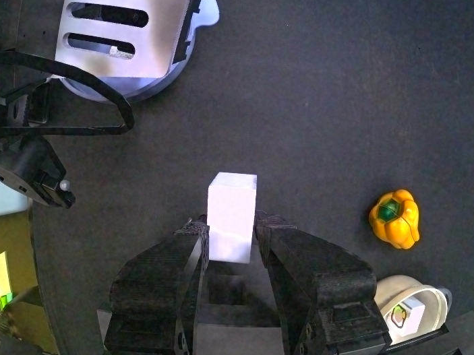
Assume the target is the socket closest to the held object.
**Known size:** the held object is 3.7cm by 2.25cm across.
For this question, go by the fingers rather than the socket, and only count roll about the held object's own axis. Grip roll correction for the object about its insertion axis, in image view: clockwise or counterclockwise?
counterclockwise
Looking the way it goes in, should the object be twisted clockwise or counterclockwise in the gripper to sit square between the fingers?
It should be twisted counterclockwise in the gripper.
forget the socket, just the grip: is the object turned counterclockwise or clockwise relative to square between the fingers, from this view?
clockwise
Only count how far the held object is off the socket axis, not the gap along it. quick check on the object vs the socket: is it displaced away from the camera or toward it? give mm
toward the camera, 2.0 mm
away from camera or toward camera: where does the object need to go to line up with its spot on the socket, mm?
away from camera, 2.0 mm
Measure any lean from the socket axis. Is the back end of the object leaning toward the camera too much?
Yes
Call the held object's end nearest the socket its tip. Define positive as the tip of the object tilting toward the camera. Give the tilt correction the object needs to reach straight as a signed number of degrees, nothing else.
8
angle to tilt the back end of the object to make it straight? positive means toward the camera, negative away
-8°
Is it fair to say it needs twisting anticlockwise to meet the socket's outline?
Yes
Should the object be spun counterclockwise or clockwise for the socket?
Counterclockwise
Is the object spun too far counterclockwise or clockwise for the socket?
Clockwise
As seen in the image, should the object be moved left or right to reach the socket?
Left
